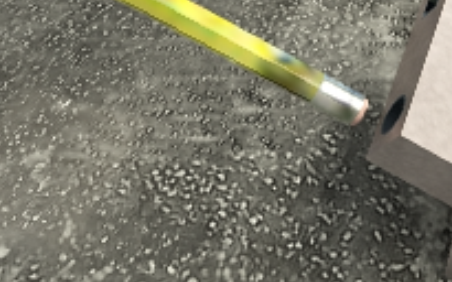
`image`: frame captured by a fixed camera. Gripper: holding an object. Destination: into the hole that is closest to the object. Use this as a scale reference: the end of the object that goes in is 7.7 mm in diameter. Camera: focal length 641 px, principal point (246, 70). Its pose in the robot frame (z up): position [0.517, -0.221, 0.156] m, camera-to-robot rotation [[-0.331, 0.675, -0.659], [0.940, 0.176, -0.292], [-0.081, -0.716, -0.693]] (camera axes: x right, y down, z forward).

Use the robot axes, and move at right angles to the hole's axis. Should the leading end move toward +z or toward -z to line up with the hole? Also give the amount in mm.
+z, 1.3 mm
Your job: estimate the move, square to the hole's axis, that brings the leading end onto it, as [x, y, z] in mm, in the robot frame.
[-2.5, 0.7, 1.3]
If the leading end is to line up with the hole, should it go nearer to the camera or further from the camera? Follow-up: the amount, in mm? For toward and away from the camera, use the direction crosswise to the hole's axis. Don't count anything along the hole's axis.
Further, 0.6 mm
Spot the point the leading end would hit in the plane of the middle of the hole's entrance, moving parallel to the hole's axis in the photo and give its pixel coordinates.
(387, 126)
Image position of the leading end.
(362, 112)
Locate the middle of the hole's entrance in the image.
(393, 114)
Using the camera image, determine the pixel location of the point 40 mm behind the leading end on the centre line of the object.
(201, 25)
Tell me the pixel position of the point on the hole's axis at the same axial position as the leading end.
(368, 100)
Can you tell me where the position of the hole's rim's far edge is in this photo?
(388, 112)
